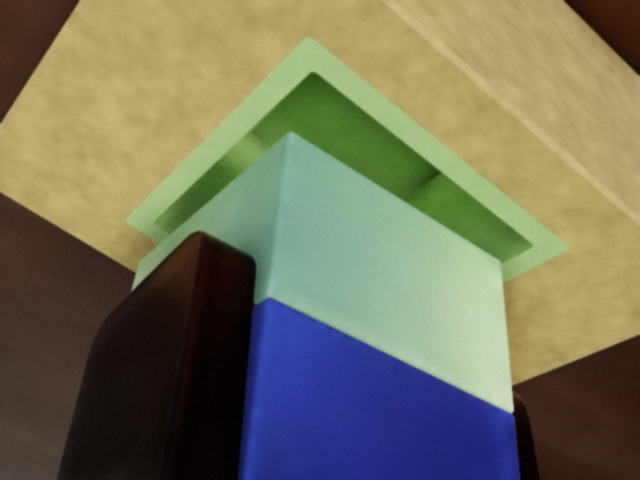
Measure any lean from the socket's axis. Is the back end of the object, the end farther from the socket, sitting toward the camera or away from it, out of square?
Away from it
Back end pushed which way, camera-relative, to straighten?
Toward the camera.
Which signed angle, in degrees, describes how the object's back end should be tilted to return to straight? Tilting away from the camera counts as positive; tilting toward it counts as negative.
-4°
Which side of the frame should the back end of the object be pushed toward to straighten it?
Left
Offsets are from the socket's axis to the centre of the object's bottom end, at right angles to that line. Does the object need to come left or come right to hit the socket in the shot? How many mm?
Right, 1.6 mm
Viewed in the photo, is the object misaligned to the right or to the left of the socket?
Left
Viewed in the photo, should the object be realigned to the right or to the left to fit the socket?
Right
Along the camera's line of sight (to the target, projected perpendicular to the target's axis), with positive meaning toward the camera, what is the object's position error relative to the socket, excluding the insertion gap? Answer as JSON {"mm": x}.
{"mm": -3.0}
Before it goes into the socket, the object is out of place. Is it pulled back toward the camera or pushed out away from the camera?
Pushed out
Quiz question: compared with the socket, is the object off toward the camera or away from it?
Away from it
